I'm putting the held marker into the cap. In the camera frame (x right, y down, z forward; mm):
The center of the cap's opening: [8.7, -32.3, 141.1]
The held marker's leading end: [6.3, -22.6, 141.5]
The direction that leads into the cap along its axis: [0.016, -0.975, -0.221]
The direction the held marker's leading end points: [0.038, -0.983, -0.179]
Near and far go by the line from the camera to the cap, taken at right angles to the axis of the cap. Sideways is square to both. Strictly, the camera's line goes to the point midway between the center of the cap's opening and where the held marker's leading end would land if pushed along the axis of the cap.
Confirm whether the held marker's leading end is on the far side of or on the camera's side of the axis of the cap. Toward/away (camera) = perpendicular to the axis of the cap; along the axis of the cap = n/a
camera's side

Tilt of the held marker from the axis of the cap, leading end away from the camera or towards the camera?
away

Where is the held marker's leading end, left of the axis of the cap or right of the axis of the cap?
left

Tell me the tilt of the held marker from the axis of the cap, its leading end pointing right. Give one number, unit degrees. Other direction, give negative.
1
